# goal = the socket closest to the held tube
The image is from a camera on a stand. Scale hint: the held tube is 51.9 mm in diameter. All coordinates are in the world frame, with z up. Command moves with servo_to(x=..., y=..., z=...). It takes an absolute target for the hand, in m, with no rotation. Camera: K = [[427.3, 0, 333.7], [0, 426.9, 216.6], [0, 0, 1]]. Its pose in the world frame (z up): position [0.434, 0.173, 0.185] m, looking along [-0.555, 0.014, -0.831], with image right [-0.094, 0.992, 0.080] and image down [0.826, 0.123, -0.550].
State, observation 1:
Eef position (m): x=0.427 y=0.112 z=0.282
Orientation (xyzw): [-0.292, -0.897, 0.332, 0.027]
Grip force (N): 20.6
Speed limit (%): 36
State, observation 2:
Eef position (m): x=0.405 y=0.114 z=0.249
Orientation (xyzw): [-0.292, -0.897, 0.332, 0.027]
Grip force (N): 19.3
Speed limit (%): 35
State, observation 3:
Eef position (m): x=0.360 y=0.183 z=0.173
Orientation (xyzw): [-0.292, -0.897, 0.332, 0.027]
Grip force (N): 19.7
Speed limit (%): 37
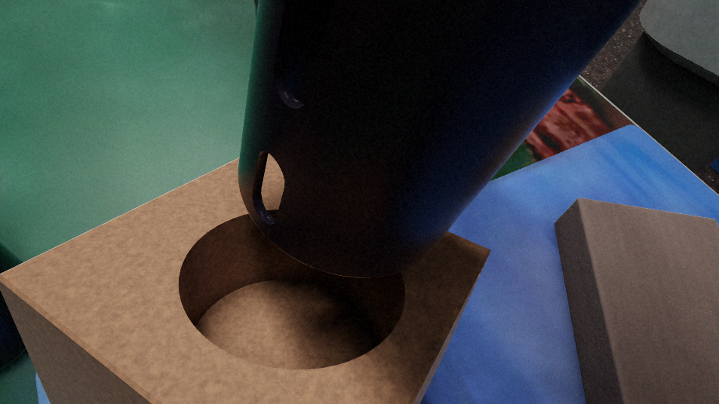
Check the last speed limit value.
37%

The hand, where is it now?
x=0.360 y=0.183 z=0.173
